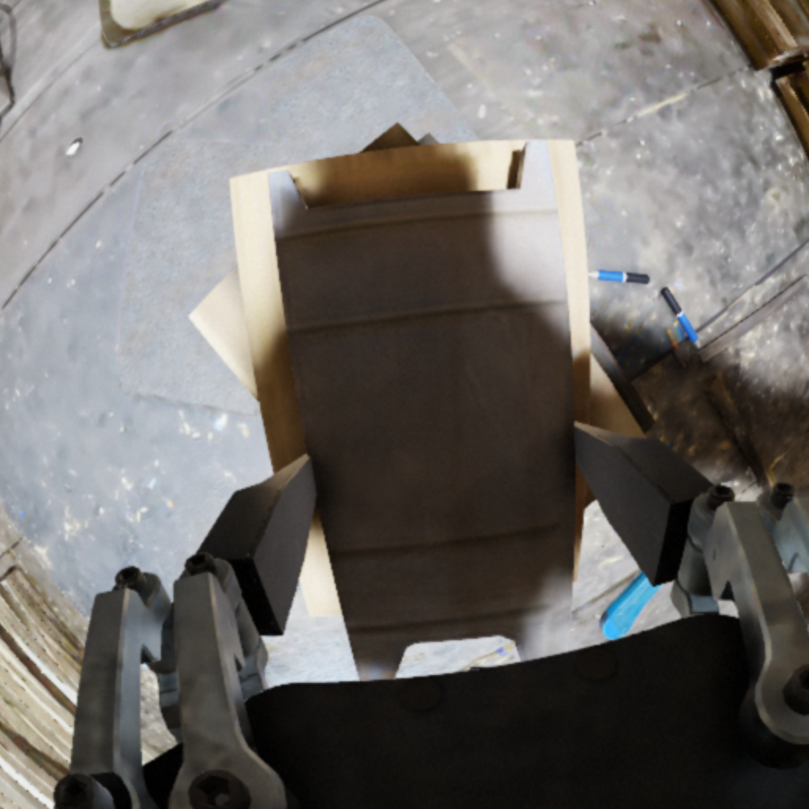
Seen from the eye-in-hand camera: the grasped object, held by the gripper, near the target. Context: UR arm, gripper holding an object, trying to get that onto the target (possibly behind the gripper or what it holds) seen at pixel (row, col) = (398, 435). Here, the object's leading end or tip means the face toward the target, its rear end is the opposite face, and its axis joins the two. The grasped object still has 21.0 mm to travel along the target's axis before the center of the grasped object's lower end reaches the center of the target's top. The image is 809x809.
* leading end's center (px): (448, 438)
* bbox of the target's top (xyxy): [227, 138, 594, 618]
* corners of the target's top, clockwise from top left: (227, 177), (571, 138), (594, 581), (308, 618)
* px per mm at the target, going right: 3.0
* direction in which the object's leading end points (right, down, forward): [0.03, -0.07, 1.00]
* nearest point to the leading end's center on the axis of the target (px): (440, 413)
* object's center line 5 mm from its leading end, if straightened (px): (450, 443)
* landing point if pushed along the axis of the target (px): (442, 420)
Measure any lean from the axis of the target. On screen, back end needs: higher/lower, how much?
Lower, 7°
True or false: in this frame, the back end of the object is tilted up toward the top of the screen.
True
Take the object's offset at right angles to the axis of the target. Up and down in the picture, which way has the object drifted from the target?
Down
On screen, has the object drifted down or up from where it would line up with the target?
Down
